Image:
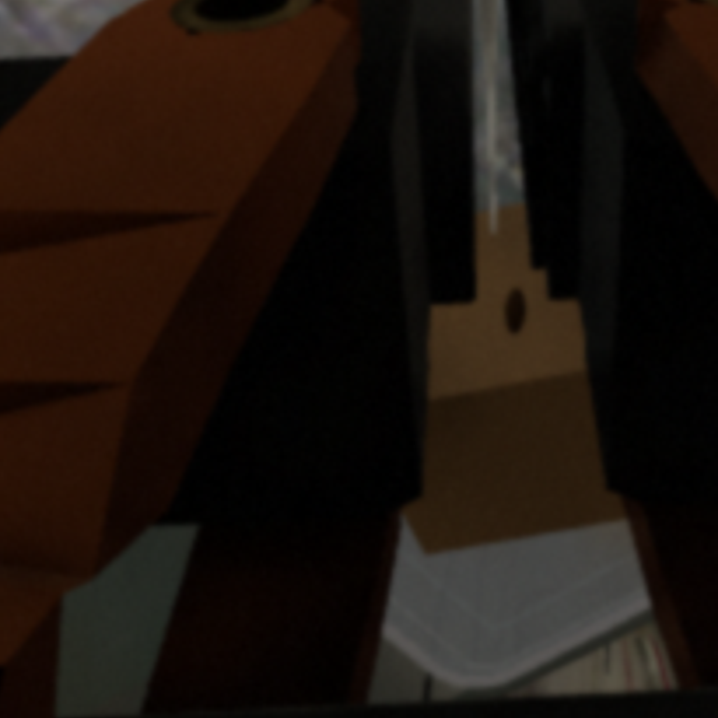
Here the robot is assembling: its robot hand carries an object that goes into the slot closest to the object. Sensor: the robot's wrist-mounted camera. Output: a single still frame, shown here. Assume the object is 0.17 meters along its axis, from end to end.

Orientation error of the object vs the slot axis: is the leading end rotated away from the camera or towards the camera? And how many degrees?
Away, 3.7°
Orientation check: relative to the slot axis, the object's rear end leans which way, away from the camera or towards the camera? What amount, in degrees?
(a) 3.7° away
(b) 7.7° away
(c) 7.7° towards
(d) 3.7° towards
d
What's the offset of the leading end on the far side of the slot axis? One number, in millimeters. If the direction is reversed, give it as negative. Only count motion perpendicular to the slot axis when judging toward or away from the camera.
+2
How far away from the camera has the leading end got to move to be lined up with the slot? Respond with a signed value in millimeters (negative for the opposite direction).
-2
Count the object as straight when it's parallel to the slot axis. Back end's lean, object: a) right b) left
a
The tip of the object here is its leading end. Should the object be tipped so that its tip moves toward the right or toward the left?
Its tip should move toward the right.
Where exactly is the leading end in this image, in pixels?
(493, 236)
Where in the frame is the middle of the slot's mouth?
(515, 310)
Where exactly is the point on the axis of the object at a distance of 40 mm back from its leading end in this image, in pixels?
(488, 21)
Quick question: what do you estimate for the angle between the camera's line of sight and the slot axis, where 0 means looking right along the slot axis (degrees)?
41.1°
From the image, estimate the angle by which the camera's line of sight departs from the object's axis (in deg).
43.6°
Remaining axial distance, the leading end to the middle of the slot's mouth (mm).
15 mm
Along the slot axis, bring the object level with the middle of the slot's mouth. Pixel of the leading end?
(514, 299)
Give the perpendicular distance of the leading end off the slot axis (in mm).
2 mm
